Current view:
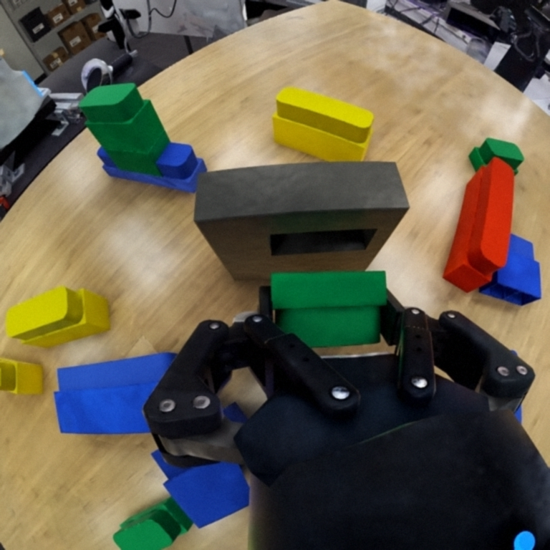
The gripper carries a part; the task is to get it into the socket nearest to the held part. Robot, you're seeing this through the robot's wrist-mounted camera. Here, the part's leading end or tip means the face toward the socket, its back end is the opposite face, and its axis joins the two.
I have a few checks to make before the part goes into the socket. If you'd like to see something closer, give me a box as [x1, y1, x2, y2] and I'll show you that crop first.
[210, 180, 400, 370]
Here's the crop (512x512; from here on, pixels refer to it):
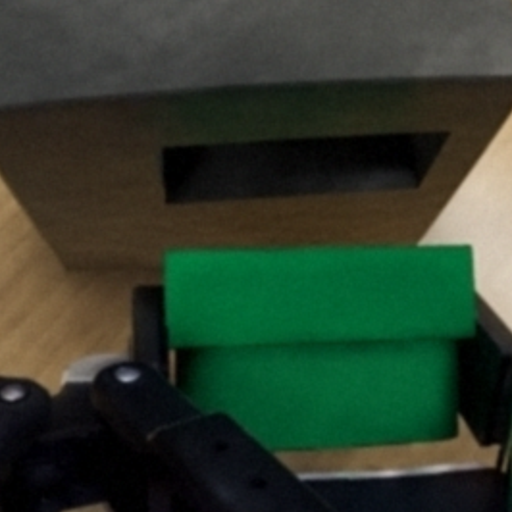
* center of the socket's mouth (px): (300, 169)
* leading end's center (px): (311, 257)
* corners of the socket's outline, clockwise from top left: (154, 148), (451, 131), (417, 188), (165, 204)
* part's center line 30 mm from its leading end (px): (315, 397)
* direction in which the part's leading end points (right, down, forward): [-0.02, -0.99, 0.13]
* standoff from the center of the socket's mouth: 21.7 mm
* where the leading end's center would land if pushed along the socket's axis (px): (300, 165)
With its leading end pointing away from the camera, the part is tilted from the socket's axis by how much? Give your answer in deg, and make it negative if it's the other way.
-10
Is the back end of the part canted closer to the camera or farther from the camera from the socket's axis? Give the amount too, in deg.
farther, 10°
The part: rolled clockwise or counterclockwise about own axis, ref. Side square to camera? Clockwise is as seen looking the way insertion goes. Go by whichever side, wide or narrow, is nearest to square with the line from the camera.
clockwise
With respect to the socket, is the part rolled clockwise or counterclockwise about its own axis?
clockwise
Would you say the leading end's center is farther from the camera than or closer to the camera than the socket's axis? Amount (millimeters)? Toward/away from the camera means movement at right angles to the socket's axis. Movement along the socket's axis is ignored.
closer, 2.0 mm
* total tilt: 11°
